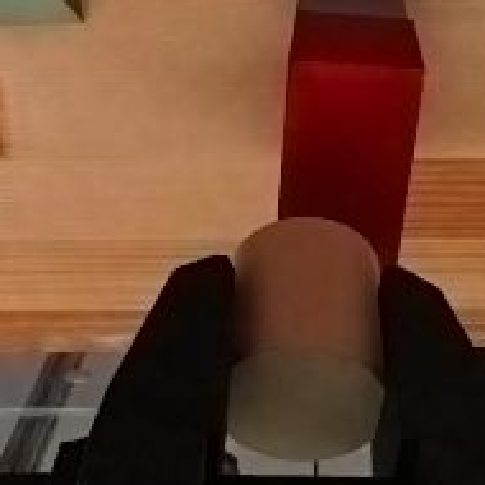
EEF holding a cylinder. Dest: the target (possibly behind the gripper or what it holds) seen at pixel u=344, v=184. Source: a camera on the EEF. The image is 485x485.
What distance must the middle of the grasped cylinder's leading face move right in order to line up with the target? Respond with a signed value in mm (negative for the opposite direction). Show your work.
Leading end at (305, 269), target at (344, 184)
Gap along the axis ≈ 24.1 mm
Pushed straight on, it lands at (310, 197)
Its miss has a component of 33.3 px left
Scale that way ≈ 4.4 px/mm
Offset = 33.3 / 4.4 = 7.6 mm
Answer: 7.6
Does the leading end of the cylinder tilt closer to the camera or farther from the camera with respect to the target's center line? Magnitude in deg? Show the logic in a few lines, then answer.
If it were straight, the cylinder would be seen about 41° from end-on
It's seen about 46° from end-on
Its rear end leans 46 - 41 = 5° farther from the camera, so its leading end points closer to the camera
Answer: 5° closer
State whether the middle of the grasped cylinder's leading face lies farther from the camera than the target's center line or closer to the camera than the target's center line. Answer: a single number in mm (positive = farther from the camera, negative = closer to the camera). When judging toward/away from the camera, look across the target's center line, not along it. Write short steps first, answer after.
Leading end at (305, 269), target at (344, 184)
Gap along the axis ≈ 24.1 mm
Pushed straight on, it lands at (310, 197)
Its miss has a component of 14.2 px farther from the camera
Scale that way ≈ 3.69 px/mm
Offset = 14.2 / 3.69 = 3.8 mm
Answer: 3.8
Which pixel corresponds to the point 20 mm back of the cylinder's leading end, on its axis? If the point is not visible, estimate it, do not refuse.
(298, 355)
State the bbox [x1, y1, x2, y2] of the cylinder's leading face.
[232, 213, 378, 320]
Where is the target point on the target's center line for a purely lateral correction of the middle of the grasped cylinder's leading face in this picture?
(344, 255)
